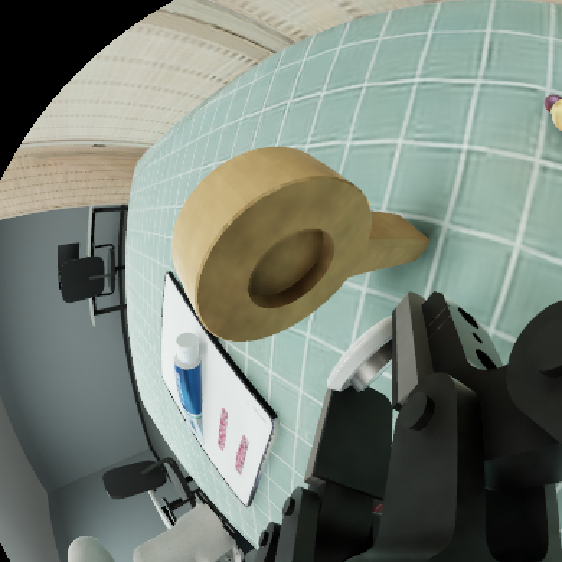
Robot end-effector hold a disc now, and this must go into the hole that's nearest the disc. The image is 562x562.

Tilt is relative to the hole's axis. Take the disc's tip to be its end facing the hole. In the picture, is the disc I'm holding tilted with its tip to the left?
Yes
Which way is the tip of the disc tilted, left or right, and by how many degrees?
Left, 3 degrees
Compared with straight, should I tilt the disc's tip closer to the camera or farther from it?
Farther from the camera.
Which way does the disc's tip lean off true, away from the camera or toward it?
Toward
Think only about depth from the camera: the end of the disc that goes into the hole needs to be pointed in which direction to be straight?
Away from the camera
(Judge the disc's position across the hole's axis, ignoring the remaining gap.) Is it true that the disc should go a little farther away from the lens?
No
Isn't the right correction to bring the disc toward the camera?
Yes
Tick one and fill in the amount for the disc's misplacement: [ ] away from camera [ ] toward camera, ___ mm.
Away from camera, 3.9 mm
